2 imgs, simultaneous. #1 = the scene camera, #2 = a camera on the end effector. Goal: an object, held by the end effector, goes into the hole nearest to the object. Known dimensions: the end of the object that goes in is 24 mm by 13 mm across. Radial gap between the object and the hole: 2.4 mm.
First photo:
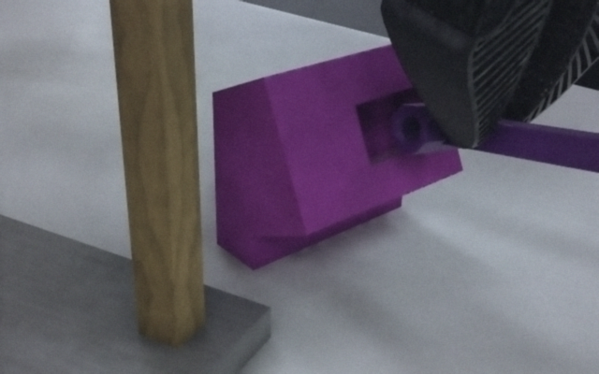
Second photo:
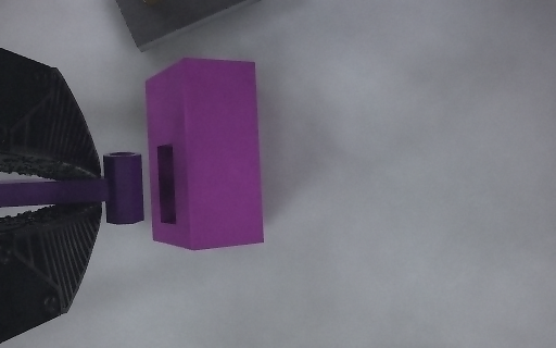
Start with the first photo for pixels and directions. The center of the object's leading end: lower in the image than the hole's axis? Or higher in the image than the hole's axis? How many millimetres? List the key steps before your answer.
Leading end at (420, 123), hole at (398, 123)
Gap along the axis ≈ 8.5 mm
Pushed straight in, it lands at (399, 126)
Its miss has a component of 3.5 px toward the bottom of the picture
Scale that way ≈ 3.41 px/mm
Offset = 3.5 / 3.41 = 1.0 mm
So: Lower, 1.0 mm
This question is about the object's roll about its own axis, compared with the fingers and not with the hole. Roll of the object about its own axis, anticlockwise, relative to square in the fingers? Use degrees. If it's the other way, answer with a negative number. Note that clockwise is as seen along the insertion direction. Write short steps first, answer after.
Across its leading end, its midline runs from (419, 138) to (421, 108)
Square in the fingers, that would run from (421, 137) to (419, 109)
So it's rolled about 11° clockwise
So: -11
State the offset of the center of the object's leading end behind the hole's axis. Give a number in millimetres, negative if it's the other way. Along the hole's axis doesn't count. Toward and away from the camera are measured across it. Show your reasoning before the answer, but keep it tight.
The first photo: leading end at (420, 123), hole at (398, 123)
The second photo: leading end at (142, 186), hole at (166, 184)
Let g be the gap along the axis, d the offset away from the first photo's camera, and s the offset downward in the first photo
s ≈ 1.0 mm
In the first photo it looks 6.3 mm out along the axis: 0.69 g + 0.72 d = 6.3
In the second photo it looks 0.4 mm across the axis (down is positive): 0.99 d - 0.12 s = 0.4
Solving: g = 8.6 mm, d = 0.5 mm
So: 0.5
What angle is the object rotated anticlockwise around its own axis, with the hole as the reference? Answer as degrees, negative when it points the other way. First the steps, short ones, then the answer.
Across its leading end, its midline runs from (419, 138) to (421, 108)
Matched to the hole, that would run from (421, 137) to (419, 109)
So it's rolled about 10° clockwise
So: -10
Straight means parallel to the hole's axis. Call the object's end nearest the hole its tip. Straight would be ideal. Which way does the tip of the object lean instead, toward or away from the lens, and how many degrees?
Toward the lens, 2°
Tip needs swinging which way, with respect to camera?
Away from the camera.
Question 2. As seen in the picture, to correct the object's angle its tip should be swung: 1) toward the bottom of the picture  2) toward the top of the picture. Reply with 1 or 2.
1
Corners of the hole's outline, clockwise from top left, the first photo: (354, 105), (424, 83), (438, 140), (370, 166)
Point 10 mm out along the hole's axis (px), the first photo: (422, 119)
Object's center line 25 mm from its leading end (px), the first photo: (491, 135)
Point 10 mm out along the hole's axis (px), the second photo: (139, 185)
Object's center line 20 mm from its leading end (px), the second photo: (84, 189)
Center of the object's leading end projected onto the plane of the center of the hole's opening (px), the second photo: (165, 185)
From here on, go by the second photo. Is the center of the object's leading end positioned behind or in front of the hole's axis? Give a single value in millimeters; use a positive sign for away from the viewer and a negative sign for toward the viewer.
1.1
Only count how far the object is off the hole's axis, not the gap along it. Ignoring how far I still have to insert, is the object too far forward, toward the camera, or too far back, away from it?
It's too far back.
